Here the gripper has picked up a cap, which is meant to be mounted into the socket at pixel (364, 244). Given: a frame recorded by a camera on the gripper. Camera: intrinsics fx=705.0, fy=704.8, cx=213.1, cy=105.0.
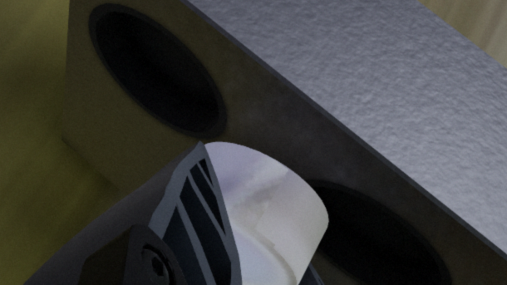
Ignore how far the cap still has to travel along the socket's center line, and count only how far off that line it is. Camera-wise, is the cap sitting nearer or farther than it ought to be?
nearer
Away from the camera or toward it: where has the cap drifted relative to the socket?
Toward it
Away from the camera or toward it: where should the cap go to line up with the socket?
Away from it
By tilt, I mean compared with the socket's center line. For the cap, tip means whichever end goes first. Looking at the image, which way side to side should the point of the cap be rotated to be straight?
Right
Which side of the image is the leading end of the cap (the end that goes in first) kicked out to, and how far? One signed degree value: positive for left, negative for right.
7°
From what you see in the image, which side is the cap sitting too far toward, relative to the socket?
The left
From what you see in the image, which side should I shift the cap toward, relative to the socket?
The right
